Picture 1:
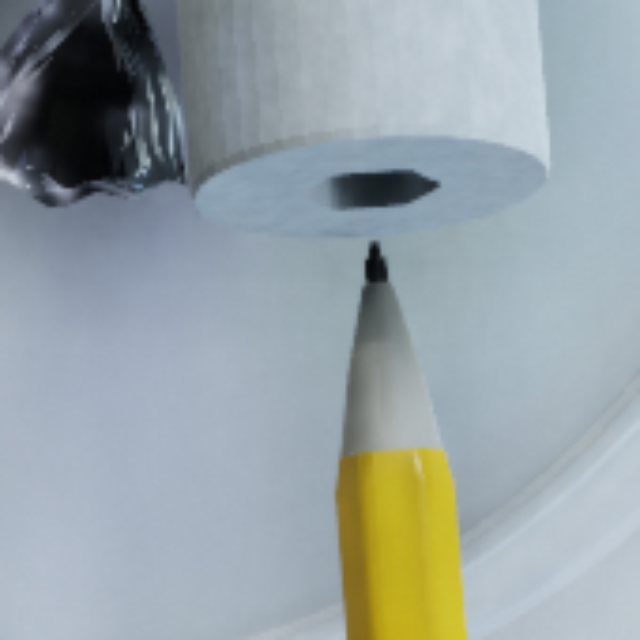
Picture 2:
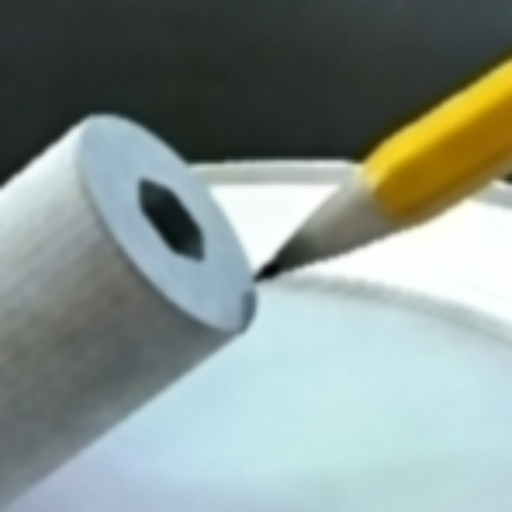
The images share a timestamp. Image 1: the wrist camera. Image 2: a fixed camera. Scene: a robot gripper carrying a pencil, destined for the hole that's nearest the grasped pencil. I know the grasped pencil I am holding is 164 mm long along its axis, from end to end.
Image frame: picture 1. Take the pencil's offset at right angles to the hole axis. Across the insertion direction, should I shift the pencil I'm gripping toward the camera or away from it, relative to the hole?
I should shift it toward the camera.

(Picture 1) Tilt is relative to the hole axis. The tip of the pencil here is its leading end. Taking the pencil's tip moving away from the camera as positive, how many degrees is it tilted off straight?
-5°

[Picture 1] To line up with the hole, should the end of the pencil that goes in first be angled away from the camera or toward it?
away
